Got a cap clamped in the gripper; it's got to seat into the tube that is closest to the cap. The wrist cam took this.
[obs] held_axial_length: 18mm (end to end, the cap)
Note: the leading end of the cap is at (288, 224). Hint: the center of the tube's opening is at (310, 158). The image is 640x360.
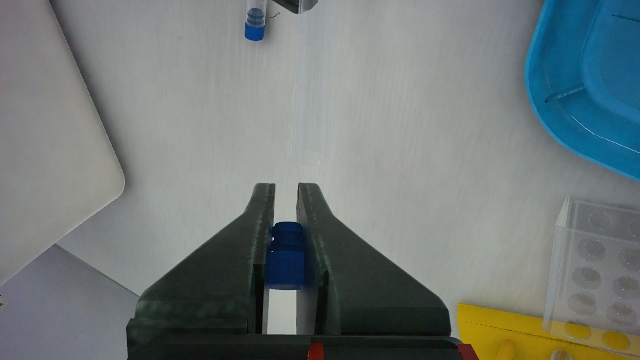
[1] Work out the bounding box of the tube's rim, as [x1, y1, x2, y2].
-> [293, 151, 328, 165]
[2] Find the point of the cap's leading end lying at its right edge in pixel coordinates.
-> (305, 225)
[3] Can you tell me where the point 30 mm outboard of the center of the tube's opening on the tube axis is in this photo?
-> (307, 257)
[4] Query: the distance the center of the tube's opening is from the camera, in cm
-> 16.3 cm
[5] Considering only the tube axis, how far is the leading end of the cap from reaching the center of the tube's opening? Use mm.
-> 20.0 mm
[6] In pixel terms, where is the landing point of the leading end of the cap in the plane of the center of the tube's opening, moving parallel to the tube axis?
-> (291, 161)
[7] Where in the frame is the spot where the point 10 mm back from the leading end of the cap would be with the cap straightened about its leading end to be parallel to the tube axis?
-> (286, 258)
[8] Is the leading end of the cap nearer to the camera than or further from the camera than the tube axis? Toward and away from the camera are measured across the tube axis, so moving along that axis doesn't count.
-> further
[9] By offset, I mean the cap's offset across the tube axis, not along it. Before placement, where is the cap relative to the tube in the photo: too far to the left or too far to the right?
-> It's too far to the left.
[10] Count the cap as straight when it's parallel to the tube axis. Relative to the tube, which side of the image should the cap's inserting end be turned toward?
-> Right
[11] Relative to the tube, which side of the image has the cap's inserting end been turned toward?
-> Left
